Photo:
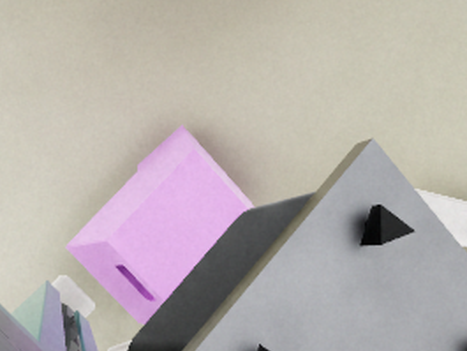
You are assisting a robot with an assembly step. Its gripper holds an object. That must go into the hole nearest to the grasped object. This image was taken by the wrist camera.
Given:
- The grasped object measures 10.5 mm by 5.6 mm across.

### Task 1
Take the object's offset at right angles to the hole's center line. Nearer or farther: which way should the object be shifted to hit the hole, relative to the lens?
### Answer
Nearer

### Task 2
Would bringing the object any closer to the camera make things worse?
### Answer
No

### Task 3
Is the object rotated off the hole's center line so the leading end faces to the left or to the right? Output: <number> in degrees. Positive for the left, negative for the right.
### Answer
0

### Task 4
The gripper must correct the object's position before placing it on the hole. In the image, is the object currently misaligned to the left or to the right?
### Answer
To the left

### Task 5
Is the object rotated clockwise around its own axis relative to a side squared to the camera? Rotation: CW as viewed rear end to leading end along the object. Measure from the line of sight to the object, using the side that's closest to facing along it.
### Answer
Yes

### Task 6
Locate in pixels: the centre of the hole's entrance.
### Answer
[135, 283]

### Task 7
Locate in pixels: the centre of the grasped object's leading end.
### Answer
[79, 289]

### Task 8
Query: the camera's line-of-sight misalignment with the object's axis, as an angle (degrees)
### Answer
84°

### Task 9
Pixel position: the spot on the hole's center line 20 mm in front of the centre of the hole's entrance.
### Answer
[73, 349]

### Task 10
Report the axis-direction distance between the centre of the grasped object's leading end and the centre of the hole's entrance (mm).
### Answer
8 mm

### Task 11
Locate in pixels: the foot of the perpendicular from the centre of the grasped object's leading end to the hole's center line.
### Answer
[111, 308]

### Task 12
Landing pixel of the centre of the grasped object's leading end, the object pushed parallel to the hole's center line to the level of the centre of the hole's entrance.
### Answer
[102, 265]
